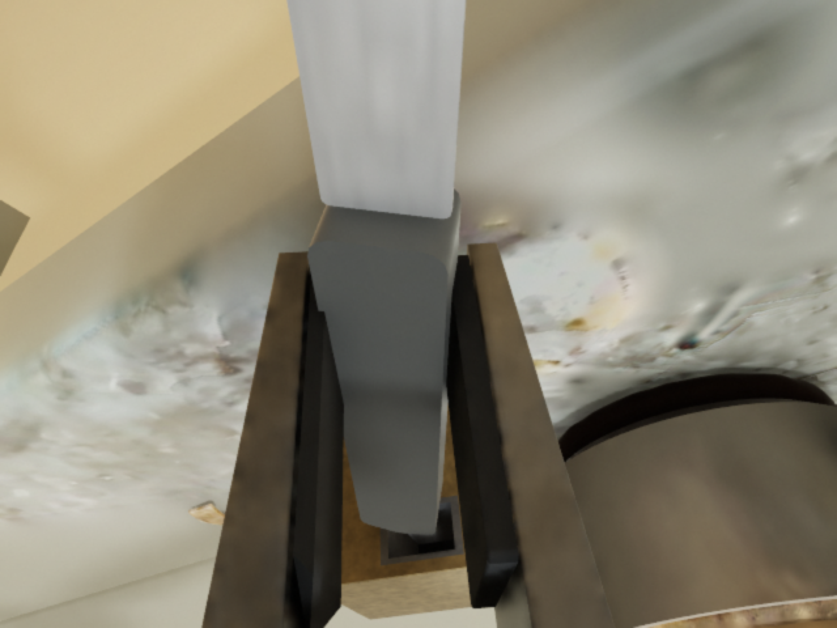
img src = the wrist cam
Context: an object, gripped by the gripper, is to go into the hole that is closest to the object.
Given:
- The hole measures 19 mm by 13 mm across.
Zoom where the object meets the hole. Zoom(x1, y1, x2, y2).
zoom(200, 298, 530, 628)
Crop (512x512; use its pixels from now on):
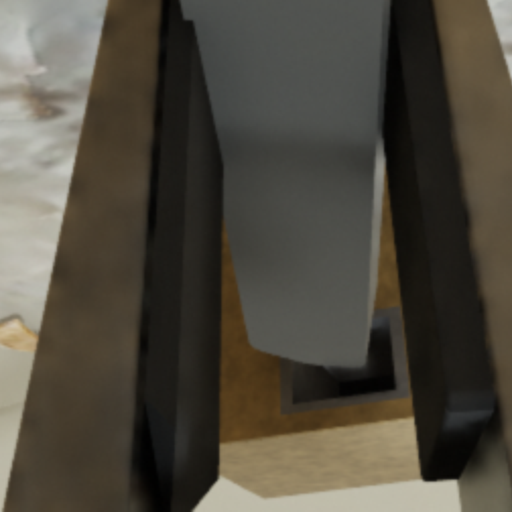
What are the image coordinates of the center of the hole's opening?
(341, 359)
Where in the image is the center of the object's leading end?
(314, 326)
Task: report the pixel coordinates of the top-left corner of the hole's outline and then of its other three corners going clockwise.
(290, 331), (388, 316), (396, 389), (292, 404)
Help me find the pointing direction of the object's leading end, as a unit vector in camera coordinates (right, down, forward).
[0.00, 0.62, 0.79]
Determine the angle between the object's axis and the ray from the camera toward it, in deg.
19°
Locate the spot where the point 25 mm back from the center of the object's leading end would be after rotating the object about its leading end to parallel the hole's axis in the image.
(264, 268)
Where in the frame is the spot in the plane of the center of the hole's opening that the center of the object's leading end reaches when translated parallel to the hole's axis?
(350, 367)
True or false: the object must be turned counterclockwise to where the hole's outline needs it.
True
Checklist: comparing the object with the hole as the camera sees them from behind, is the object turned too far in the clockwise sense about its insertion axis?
Yes
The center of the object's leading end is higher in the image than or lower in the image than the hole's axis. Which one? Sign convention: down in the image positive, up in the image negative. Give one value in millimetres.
1
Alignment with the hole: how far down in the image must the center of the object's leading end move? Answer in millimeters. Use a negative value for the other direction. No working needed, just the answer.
-1
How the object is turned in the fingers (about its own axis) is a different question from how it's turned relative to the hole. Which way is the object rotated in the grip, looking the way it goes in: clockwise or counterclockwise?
clockwise
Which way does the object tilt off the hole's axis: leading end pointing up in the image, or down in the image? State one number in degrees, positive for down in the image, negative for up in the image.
1
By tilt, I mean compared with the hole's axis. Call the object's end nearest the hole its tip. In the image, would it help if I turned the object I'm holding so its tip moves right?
Yes
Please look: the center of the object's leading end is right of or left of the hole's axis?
right
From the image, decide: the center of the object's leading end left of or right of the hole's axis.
right
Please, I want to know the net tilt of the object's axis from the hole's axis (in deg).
15°
